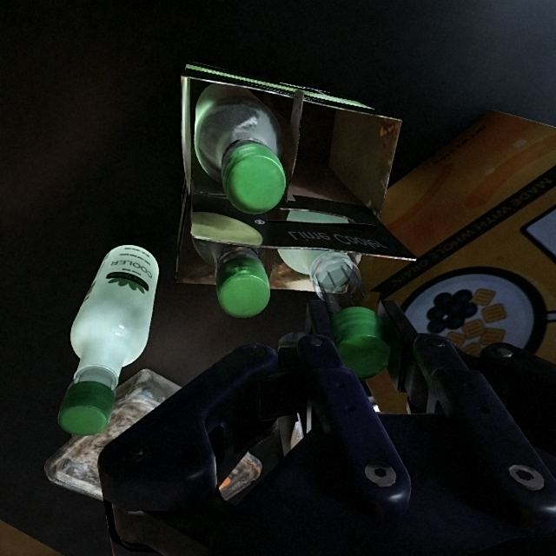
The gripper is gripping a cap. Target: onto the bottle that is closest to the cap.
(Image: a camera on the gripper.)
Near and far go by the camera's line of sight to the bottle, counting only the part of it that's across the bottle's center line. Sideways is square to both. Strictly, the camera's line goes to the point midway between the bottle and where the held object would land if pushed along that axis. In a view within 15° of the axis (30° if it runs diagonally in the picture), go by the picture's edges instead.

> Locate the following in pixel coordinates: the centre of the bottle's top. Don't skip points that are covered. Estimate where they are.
(346,298)
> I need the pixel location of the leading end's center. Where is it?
(352,329)
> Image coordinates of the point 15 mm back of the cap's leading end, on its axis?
(358,355)
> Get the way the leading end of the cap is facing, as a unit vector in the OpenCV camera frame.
[-0.01, -0.55, 0.83]
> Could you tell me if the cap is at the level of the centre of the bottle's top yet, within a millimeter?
No
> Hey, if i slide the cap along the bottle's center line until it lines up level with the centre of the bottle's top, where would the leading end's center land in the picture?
(332,290)
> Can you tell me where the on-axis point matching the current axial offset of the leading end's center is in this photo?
(367,337)
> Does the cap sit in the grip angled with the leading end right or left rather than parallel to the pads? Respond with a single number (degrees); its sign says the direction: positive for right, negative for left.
-1.3
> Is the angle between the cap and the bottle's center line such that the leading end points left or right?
Right
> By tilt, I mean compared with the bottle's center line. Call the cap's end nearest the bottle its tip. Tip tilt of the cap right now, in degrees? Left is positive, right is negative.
-8.9°
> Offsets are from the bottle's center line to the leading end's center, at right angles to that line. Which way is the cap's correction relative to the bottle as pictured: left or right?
Right
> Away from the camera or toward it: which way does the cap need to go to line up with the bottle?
away
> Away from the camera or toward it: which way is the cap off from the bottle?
toward
